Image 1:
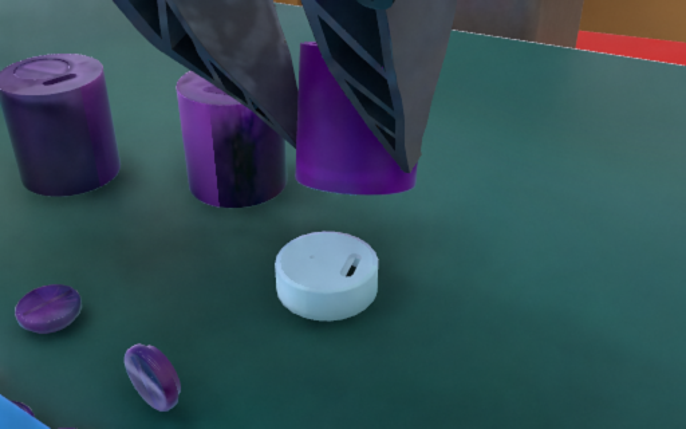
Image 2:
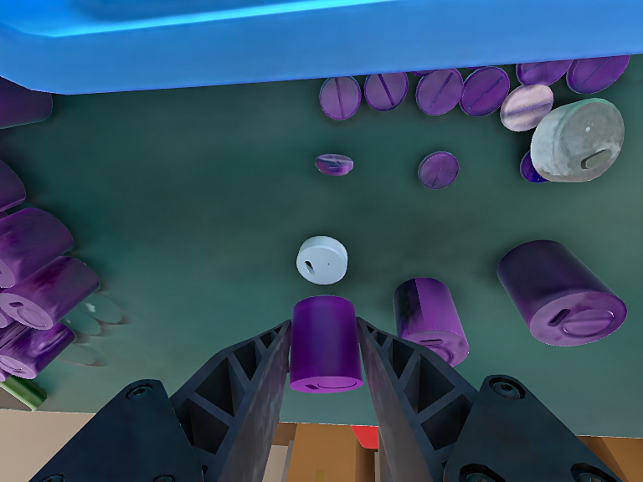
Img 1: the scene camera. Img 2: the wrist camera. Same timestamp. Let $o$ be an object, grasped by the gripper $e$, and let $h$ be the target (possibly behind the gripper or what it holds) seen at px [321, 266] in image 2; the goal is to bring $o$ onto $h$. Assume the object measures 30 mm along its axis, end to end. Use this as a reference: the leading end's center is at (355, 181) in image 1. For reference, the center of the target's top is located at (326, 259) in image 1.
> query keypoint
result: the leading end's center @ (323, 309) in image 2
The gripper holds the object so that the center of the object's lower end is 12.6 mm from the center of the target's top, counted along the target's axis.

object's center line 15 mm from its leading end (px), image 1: (359, 115)
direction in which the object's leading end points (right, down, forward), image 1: [-0.05, 0.96, 0.26]
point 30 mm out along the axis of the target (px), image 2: (309, 318)
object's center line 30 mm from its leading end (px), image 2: (326, 385)
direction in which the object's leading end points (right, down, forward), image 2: [-0.03, -0.77, 0.64]
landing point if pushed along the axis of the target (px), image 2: (327, 289)
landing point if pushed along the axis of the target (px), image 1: (354, 226)

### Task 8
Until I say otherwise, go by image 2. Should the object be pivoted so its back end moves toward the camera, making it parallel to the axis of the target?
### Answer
yes

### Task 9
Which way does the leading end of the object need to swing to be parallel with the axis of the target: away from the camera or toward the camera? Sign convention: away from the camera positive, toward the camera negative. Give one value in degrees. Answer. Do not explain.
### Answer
15

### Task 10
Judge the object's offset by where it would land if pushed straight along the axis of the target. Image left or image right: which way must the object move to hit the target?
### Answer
Image left

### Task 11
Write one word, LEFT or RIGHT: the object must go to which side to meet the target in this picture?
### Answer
LEFT

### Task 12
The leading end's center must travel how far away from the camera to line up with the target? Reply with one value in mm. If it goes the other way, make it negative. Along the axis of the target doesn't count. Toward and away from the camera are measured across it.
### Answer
-13.6

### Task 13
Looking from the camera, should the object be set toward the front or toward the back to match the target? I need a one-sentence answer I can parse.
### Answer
It should be set toward the front.

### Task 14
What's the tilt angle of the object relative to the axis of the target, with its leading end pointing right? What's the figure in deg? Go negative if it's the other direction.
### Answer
-11

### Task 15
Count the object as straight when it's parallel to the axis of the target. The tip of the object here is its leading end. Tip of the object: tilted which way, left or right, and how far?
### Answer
11° to the left

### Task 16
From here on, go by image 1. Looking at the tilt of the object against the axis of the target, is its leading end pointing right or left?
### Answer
left
